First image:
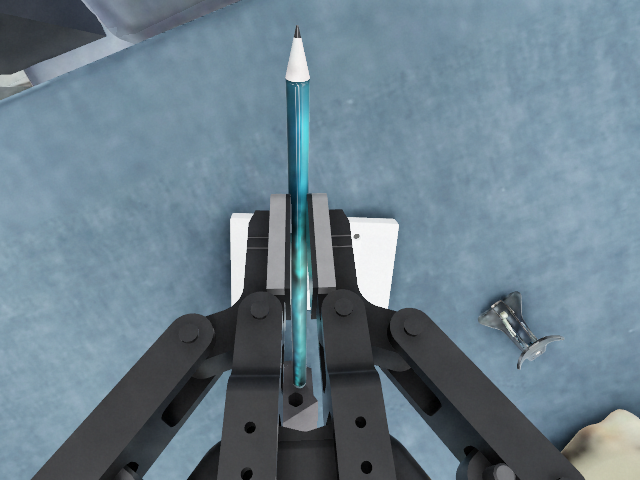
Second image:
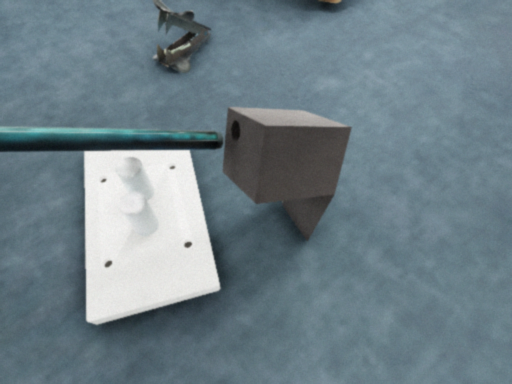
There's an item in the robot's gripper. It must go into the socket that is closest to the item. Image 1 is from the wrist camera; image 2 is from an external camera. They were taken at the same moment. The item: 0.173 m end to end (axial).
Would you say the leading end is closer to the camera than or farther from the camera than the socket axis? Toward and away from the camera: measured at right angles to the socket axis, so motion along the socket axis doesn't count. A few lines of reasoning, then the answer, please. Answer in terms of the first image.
The first image: leading end at [299, 383], socket at [295, 399]
The second image: leading end at [221, 140], socket at [235, 131]
Let g be the gap along the axis, d the offset away from the first image's camera, and s the offset to the right in the first image
s ≈ 2.1 mm
In the first image it looks 7.9 mm out along the axis: 0.51 g + 0.86 d - 0.01 s = 7.9
In the second image it looks 5.7 mm out along the axis: 0.91 g + 0.31 d + 0.29 s = 5.7
Solving: g = 3.1 mm, d = 7.4 mm
=> Farther
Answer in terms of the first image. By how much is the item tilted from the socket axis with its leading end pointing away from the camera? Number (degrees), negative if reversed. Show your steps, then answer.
If it were straight, the item would be seen about 32° from end-on
It's seen about 31° from end-on
Its tail end leans 32 - 31 = 1° closer to the camera, so its leading end points farther from the camera
=> 1
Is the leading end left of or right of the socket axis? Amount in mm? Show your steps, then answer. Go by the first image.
Leading end at [299, 383], socket at [295, 399]
Gap along the axis ≈ 3.1 mm
Pushed straight in, it lands at [299, 386]
Its miss has a component of 3.9 px right
Scale that way ≈ 1.91 px/mm
Offset = 3.9 / 1.91 = 2.0 mm
=> Right, 2.0 mm
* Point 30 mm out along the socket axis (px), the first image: [295, 365]
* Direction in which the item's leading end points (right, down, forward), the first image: [-0.03, 0.76, 0.65]
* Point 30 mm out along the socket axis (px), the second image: [152, 130]
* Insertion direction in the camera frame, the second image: [0.88, -0.09, 0.47]
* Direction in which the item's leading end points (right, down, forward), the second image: [0.87, -0.08, 0.49]
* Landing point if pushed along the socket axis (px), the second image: [228, 140]
